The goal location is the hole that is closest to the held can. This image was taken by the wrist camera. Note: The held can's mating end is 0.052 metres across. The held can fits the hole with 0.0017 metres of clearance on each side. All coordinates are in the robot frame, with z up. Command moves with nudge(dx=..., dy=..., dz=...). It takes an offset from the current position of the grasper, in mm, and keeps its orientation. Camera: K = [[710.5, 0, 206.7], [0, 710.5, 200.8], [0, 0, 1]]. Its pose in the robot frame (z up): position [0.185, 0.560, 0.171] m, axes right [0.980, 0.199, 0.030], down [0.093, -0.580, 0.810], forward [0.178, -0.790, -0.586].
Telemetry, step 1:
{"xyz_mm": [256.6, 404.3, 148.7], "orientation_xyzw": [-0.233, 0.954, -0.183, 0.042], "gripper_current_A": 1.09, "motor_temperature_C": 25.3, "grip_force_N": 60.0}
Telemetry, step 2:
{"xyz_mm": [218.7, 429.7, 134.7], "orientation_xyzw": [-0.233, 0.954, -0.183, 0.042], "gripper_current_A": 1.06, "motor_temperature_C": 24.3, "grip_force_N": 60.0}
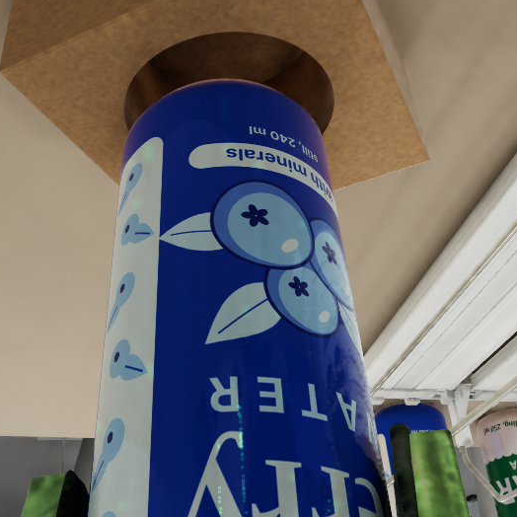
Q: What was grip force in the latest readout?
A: 60.0 N

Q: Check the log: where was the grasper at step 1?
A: [256.6, 404.3, 148.7]

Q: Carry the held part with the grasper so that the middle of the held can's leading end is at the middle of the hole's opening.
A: nudge(dx=1.0, dy=4.4, dz=-8.4)
